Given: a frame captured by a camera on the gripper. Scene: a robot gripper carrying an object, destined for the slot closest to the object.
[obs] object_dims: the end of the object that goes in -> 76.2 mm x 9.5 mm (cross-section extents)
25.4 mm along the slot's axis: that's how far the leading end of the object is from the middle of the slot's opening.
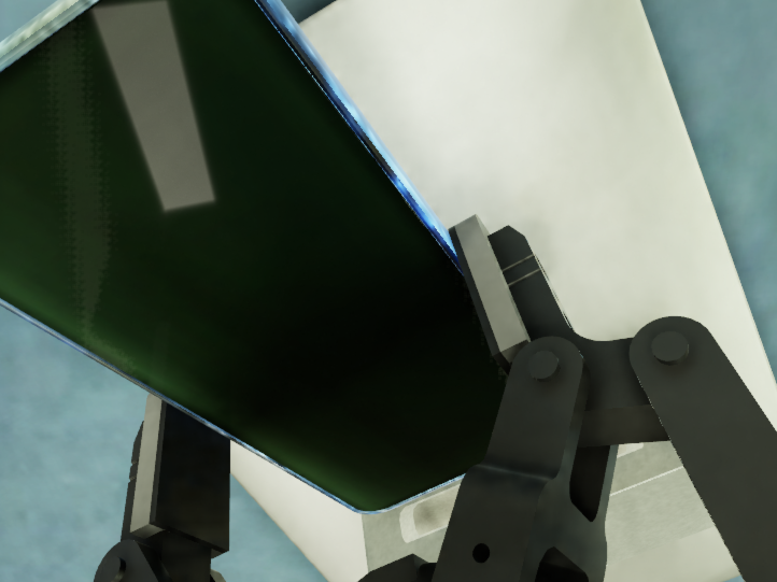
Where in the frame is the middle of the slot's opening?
(514, 480)
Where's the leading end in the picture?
(468, 463)
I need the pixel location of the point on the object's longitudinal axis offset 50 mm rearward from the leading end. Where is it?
(389, 394)
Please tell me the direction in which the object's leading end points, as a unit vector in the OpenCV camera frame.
[0.48, 0.56, 0.68]
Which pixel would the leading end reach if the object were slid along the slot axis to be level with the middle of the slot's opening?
(497, 493)
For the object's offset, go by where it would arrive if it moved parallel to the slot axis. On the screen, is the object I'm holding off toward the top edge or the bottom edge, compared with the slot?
bottom
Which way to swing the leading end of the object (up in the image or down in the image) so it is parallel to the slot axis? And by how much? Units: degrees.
down, 3 degrees
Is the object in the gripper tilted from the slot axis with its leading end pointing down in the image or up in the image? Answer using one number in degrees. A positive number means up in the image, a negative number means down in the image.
3
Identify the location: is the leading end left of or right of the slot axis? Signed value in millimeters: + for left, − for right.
6.6
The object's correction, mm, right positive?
6.6 mm
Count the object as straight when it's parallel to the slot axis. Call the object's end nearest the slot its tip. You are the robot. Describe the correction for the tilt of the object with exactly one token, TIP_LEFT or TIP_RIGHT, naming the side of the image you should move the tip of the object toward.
TIP_LEFT
